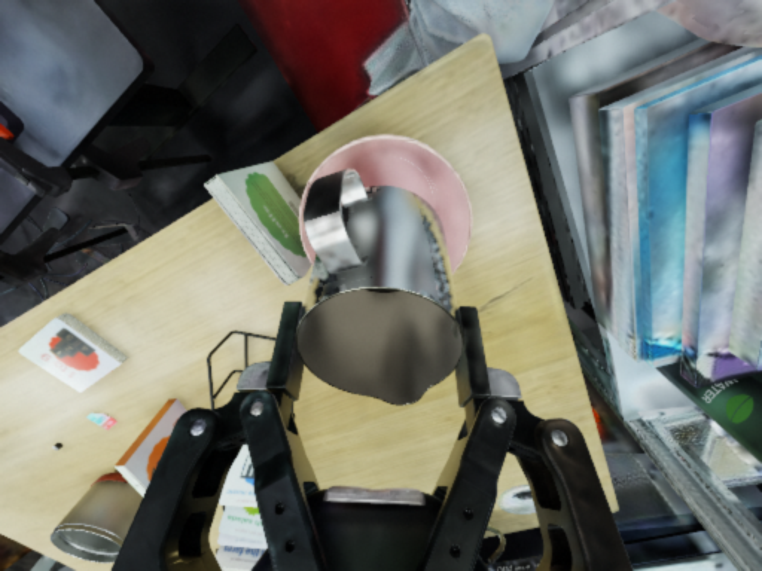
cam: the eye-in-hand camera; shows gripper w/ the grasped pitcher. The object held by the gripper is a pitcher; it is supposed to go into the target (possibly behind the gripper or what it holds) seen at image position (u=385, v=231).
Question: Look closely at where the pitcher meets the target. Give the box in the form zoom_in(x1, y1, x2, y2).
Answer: zoom_in(240, 50, 580, 390)
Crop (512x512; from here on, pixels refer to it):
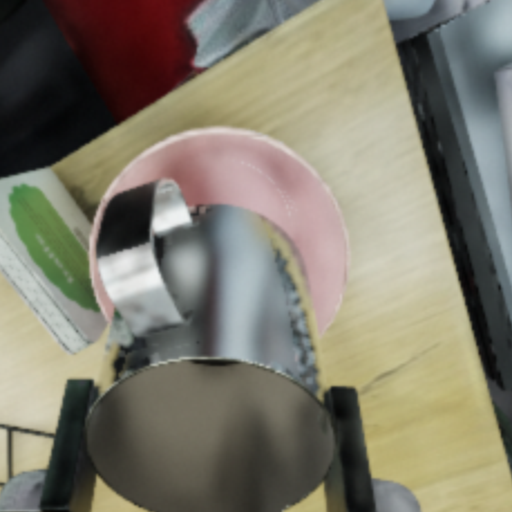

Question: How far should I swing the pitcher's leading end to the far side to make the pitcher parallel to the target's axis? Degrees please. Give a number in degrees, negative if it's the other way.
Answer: 11

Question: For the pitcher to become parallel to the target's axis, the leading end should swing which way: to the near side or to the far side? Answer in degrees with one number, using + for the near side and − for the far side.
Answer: -11

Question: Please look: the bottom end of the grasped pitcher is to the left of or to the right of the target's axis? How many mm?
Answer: left, 0.4 mm

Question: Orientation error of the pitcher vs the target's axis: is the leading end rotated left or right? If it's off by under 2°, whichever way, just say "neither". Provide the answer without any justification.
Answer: neither
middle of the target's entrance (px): (218, 273)
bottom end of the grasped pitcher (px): (215, 295)
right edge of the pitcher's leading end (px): (307, 301)
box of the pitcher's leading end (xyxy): [124, 203, 308, 365]
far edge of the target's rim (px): (210, 382)

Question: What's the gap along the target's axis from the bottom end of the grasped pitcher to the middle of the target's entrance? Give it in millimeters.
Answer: Can't tell exactly at this size: roughly 16 to 39 mm. A closer look would settle it.
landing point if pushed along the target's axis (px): (217, 272)
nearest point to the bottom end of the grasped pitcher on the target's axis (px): (216, 296)
